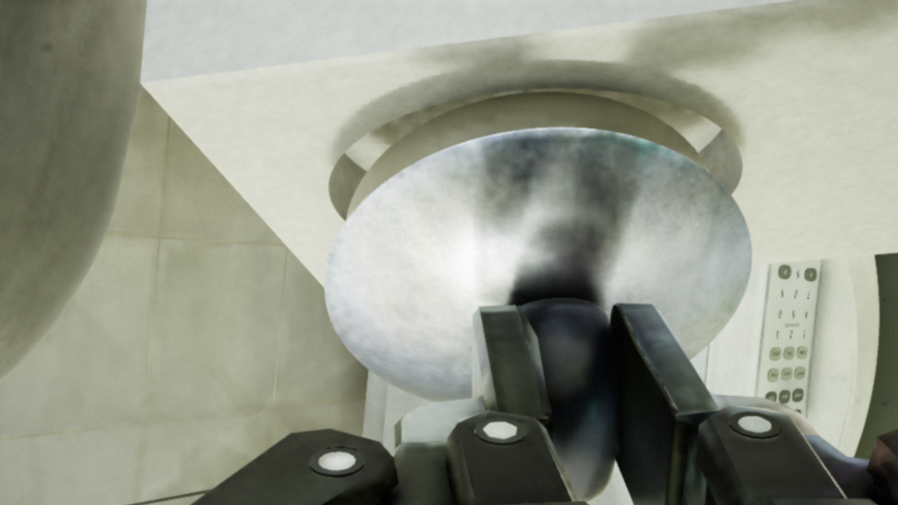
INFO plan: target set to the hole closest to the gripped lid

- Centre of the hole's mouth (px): [533, 191]
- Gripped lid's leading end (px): [530, 237]
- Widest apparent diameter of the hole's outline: 414 px
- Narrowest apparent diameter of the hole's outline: 174 px
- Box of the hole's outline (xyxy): [328, 88, 742, 265]
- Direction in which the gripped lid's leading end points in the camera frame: [-0.05, -0.74, 0.67]
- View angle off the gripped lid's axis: 46.9°
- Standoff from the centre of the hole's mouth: 13 mm
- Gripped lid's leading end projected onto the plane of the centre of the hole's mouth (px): [527, 171]
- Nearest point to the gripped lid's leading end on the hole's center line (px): [537, 255]
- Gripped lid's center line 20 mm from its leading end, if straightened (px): [536, 342]

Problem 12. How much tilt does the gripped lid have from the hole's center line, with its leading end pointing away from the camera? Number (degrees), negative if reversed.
20.9

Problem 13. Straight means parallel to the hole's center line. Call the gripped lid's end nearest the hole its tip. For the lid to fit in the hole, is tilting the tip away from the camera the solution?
No

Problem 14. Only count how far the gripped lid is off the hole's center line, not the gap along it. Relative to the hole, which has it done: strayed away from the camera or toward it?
toward

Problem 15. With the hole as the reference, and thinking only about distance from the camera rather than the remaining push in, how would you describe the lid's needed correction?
Further from the camera

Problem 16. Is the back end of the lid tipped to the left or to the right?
right

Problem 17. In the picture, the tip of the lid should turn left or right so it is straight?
right
